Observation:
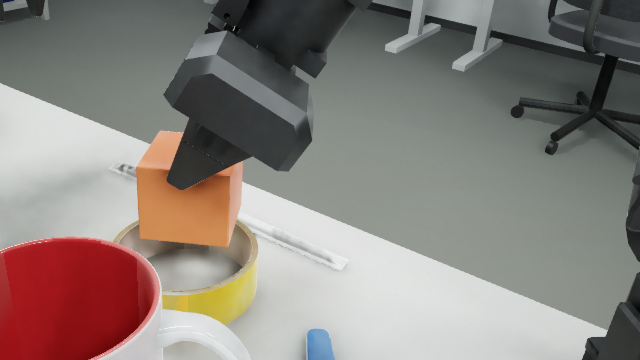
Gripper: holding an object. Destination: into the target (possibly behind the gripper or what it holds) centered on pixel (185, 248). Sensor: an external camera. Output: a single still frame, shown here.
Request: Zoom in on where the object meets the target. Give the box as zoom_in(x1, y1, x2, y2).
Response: zoom_in(10, 60, 310, 360)
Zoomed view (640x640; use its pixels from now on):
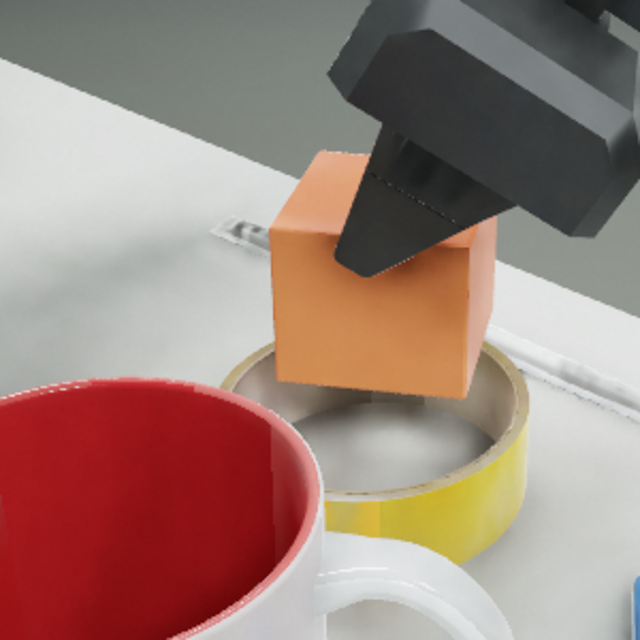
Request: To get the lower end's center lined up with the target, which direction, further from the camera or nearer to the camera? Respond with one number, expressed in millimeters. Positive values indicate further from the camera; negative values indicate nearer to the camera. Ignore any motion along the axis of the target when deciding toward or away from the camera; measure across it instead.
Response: -14.6
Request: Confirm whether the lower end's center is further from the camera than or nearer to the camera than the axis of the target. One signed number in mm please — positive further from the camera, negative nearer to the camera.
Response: 14.6
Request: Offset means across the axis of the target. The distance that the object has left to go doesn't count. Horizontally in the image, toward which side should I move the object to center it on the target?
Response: The left.
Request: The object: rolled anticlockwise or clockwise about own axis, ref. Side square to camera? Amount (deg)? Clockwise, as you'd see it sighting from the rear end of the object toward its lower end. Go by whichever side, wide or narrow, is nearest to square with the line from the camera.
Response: Clockwise, 13°
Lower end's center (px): (390, 343)
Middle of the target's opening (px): (373, 401)
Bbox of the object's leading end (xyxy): [275, 292, 493, 401]
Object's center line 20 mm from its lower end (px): (390, 283)
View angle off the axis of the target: 55°
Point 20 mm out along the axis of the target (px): (372, 342)
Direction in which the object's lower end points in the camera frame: [-0.09, 0.88, 0.47]
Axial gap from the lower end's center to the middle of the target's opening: 9.9 mm
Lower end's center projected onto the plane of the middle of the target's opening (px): (390, 372)
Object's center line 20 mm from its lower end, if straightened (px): (390, 284)
